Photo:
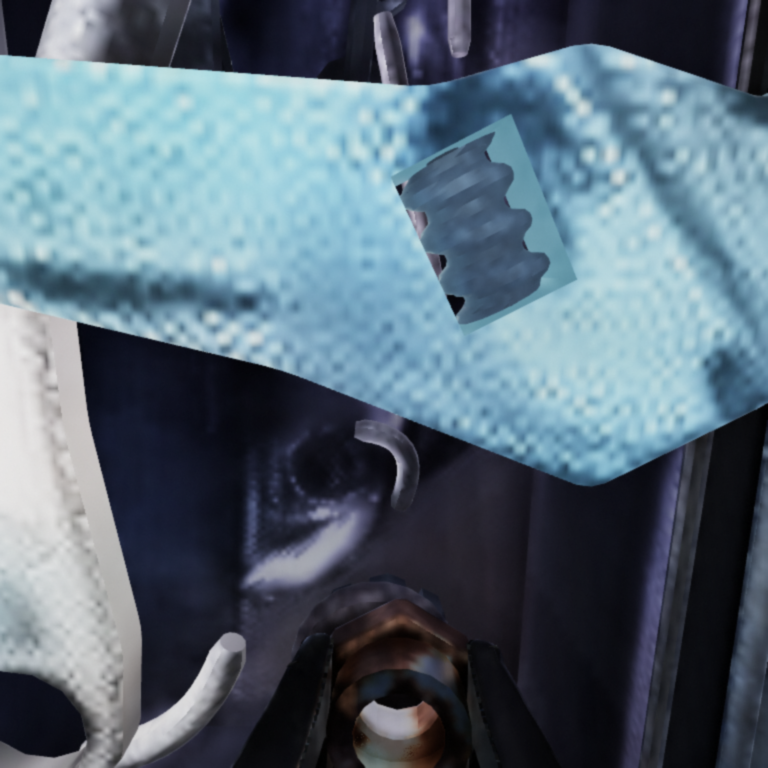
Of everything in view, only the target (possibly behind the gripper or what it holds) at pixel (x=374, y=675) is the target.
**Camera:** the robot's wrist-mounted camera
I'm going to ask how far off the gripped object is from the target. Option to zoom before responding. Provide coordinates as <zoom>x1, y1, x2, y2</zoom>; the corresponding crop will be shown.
<zoom>200, 358, 610, 768</zoom>
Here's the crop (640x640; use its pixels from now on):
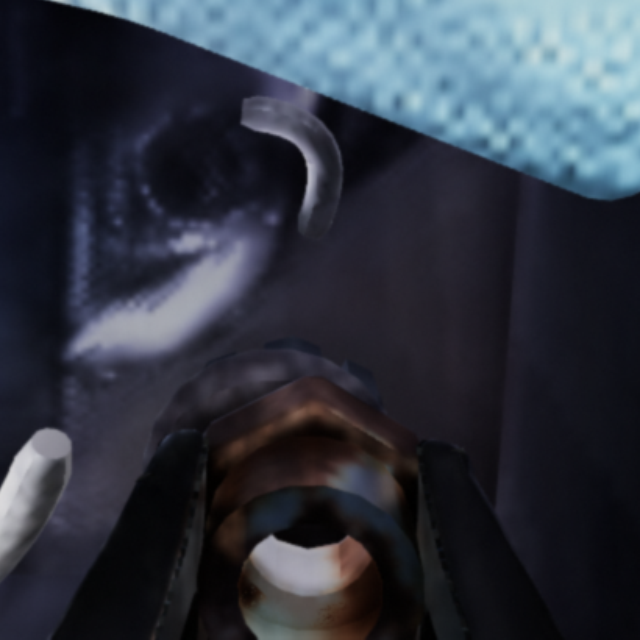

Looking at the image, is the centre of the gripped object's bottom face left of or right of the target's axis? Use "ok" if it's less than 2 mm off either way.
Right

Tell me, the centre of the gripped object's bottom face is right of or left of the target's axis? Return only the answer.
Right

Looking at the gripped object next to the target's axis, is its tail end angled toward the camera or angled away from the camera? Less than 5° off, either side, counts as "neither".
Toward

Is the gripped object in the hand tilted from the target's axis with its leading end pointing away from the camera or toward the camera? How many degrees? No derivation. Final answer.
Away, 7°

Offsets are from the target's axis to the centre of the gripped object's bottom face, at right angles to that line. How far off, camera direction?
4 mm too close to the camera.

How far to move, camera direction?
4 mm away from the camera.

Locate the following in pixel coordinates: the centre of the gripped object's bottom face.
[309, 486]

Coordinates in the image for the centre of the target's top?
[271, 495]

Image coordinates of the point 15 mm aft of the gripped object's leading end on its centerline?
[310, 585]

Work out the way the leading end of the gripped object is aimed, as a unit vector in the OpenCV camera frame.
[0.03, -0.09, 1.00]

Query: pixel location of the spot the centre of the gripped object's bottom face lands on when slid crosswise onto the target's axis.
[272, 514]

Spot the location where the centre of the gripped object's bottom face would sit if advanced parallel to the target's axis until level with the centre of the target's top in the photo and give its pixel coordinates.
[308, 468]
